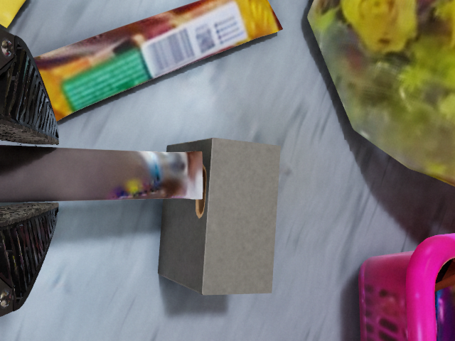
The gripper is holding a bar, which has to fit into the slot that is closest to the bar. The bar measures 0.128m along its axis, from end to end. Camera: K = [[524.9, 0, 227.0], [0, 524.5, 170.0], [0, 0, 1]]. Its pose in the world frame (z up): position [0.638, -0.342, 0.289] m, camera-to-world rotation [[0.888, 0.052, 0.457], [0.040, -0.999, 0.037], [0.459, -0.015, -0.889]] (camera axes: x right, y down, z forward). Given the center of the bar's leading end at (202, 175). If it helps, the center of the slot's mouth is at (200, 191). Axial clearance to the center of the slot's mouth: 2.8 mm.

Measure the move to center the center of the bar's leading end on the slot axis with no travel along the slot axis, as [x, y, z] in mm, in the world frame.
[-0.2, -7.4, -6.7]

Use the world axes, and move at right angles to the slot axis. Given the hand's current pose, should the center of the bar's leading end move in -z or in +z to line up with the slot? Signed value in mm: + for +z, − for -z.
-6.7

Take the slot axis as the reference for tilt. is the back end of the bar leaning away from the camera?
no

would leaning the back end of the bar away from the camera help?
yes

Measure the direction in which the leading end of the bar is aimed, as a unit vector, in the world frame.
[0.98, 0.04, -0.21]

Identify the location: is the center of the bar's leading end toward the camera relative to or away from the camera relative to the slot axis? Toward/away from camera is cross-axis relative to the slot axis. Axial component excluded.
toward

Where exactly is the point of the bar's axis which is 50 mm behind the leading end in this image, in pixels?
(103, 174)

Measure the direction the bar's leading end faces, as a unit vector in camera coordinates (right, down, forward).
[0.77, 0.01, 0.64]

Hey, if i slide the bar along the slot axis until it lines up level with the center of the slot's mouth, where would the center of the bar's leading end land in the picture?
(207, 175)

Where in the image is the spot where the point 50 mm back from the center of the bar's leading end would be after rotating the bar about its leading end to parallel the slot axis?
(94, 166)

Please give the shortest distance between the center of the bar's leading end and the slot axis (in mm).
10.0 mm
